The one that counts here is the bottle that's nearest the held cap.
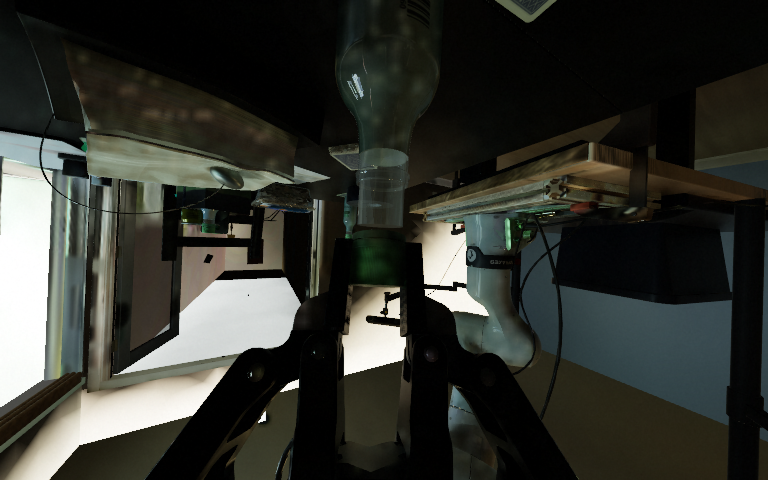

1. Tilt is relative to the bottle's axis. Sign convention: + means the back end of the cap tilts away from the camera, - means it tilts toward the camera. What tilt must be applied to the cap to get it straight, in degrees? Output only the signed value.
+13.8
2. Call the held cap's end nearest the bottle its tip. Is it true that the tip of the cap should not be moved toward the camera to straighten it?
No
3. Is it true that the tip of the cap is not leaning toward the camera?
Yes
